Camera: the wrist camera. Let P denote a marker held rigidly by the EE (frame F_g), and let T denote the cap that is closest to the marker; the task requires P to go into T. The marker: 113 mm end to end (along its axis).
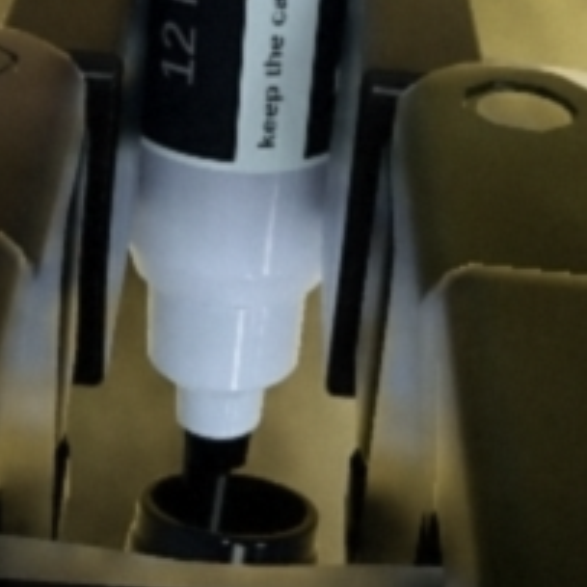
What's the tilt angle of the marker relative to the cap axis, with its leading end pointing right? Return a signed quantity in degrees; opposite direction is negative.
3

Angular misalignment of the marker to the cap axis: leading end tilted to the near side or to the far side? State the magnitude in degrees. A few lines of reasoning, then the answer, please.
If it were straight, the marker would be seen about 69° from end-on
It's seen about 55° from end-on
Its back end leans 69 - 55 = 14° to the near side, so its leading end points to the far side
Answer: 14 degrees to the far side

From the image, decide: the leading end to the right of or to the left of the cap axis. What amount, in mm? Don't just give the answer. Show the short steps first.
Leading end at (202, 486), cap at (229, 502)
Gap along the axis ≈ 1.0 mm
Pushed straight in, it lands at (200, 497)
Its miss has a component of 29.5 px left
Scale that way ≈ 12.07 px/mm
Offset = 29.5 / 12.07 = 2.4 mm
Answer: 2.4 mm left
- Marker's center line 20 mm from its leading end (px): (217, 271)
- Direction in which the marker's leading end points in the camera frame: [-0.09, 0.92, 0.38]
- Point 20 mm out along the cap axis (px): (261, 269)
